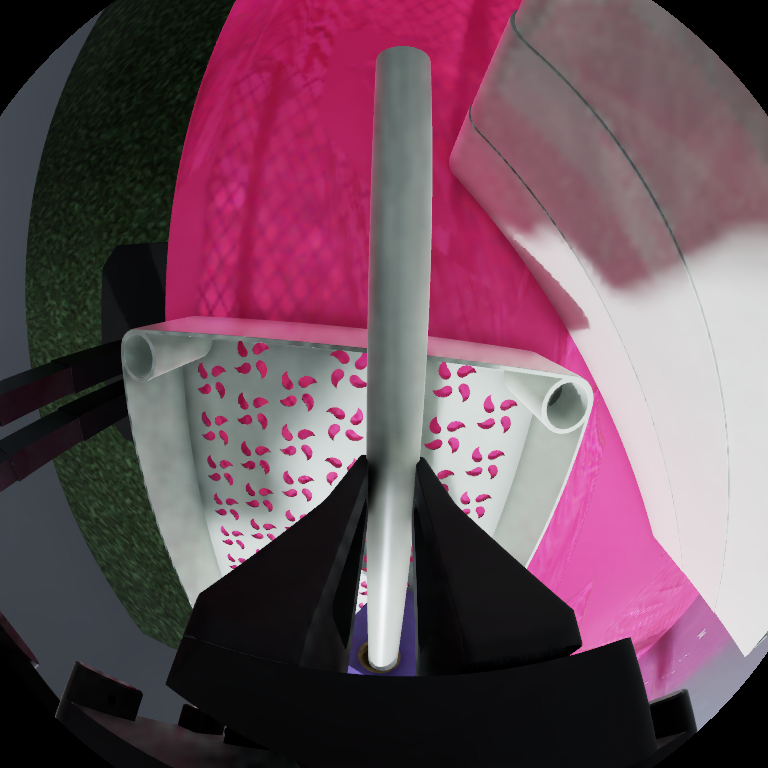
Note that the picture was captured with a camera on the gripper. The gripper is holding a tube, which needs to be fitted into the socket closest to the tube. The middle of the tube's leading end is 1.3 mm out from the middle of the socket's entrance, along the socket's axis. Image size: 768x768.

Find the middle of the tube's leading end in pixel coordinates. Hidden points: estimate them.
[382, 659]
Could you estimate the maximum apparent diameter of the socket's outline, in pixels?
35
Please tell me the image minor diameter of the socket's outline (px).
28
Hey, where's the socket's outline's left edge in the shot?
[362, 651]
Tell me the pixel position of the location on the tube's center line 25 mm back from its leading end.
[383, 642]
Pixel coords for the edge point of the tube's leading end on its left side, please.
[368, 656]
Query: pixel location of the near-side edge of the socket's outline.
[375, 669]
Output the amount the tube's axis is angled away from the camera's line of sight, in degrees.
25
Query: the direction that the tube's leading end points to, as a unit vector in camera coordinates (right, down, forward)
[-0.02, 0.96, 0.28]
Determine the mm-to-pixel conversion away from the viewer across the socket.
1.3
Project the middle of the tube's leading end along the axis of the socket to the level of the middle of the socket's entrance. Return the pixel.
[382, 659]
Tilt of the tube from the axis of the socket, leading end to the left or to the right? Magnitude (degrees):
5 deg right
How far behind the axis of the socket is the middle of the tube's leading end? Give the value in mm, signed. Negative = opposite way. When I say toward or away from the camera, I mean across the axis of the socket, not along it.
-2.6
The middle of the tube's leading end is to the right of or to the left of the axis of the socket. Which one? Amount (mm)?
2.6 mm right
